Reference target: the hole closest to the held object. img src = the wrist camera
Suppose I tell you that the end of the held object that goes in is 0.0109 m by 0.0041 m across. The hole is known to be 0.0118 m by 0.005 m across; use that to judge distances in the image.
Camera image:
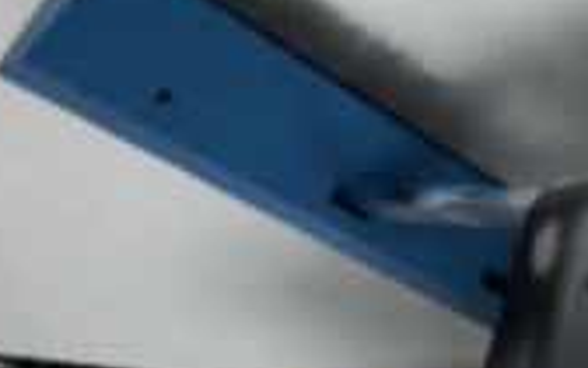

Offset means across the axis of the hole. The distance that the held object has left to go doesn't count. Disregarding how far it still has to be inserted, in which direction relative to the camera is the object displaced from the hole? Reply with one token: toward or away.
away
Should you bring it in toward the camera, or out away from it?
In toward the camera
